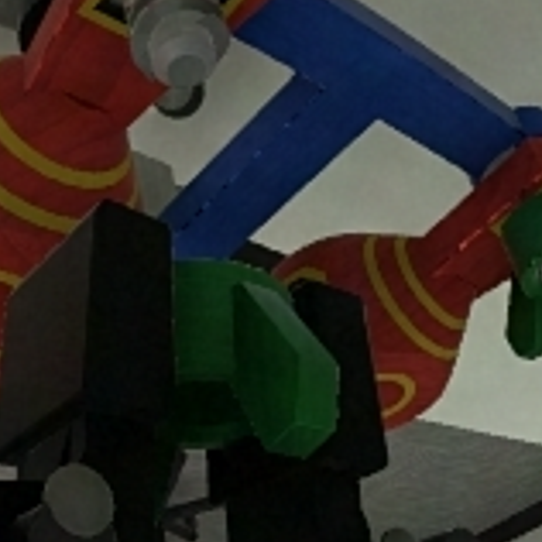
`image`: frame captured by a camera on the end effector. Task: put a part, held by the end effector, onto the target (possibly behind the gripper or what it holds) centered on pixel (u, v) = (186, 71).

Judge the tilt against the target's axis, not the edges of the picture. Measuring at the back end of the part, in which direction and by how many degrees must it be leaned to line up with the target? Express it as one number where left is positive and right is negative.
-7°
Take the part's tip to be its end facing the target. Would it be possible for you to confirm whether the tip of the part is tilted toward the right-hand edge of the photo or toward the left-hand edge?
It is tilted toward the right-hand edge.
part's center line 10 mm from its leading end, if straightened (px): [213, 399]
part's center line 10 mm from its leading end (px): [200, 404]
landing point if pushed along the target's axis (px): [165, 125]
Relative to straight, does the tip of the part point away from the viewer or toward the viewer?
toward
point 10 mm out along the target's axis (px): [200, 137]
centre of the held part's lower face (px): [197, 306]
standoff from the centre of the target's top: 25 mm
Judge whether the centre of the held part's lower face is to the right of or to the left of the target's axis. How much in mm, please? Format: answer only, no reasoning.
3 mm left
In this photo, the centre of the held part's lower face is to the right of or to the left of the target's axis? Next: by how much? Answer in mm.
3 mm left
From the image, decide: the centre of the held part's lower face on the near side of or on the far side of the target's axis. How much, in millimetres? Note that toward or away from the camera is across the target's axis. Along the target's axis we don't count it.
7 mm to the far side
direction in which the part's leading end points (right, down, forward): [-0.01, -0.87, 0.50]
